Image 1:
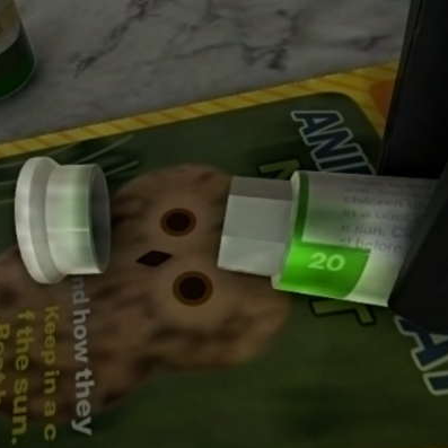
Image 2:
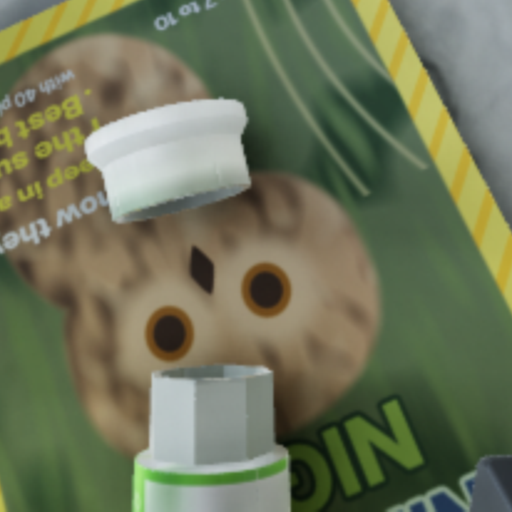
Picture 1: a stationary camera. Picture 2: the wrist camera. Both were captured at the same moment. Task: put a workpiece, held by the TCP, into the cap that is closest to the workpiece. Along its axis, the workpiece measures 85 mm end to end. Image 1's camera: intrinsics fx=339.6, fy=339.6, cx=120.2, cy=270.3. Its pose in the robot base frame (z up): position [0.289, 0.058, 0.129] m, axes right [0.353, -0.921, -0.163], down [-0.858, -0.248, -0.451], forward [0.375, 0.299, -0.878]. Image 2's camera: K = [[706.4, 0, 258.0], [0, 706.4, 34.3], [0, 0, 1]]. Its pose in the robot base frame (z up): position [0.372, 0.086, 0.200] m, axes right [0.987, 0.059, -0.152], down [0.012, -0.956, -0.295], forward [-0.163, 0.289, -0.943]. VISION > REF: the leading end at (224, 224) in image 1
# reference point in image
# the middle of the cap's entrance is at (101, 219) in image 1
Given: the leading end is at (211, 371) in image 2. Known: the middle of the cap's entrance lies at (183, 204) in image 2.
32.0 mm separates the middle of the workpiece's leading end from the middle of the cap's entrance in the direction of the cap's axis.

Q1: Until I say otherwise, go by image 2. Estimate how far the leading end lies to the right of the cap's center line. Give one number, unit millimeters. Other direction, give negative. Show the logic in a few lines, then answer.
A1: Leading end at (211, 371), cap at (183, 204)
Gap along the axis ≈ 32.0 mm
Pushed straight in, it lands at (175, 206)
Its miss has a component of 8.8 px to the left
Scale that way ≈ 4.92 px/mm
Offset = 8.8 / 4.92 = 1.8 mm
Answer: -1.8
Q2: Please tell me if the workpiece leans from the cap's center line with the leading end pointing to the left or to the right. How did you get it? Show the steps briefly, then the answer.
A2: Leading end at (211, 371)
20 mm back along its center line: (211, 491)
If it were straight, that would be at (236, 486)
The difference has a component of 25.4 px to the left
At about 5.54 px/mm, that's 25.4 / 5.54 = 4.6 mm
Its back end leans asin(4.6 / 20) = 13° that way, so its leading end points to the right
Answer: right
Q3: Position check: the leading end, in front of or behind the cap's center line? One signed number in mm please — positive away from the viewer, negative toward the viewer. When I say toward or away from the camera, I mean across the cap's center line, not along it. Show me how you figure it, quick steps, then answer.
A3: Image 2: leading end at (211, 371), cap at (183, 204)
Image 1: leading end at (224, 224), cap at (101, 219)
Let g be the gap along the axis, d the offset away from image 2's camera, and s the offset to the right in image 2
s ≈ -1.8 mm
In image 2 it looks 32.0 mm out along the axis: 1.0 g + 0.1 d = 32.0
In image 1 it looks 2.4 mm across the axis (down is positive): 0.76 d - 0.65 s = 2.4
Solving: g = 31.8 mm, d = 1.6 mm
Answer: 1.6
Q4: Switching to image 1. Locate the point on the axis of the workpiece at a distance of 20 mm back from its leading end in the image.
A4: (310, 234)
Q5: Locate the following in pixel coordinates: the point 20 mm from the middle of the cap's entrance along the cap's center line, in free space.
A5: (176, 216)
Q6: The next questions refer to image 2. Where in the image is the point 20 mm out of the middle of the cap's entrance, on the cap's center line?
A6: (206, 304)
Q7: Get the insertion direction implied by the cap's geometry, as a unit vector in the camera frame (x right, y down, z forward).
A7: [-0.25, -0.92, 0.30]
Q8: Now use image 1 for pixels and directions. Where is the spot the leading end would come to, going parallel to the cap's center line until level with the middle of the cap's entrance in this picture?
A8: (101, 228)
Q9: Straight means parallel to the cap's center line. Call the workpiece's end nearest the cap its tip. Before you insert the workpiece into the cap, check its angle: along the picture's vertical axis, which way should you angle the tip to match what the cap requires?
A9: Down
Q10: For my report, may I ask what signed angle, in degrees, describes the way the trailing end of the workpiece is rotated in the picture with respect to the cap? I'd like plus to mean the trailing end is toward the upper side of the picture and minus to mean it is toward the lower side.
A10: -9°
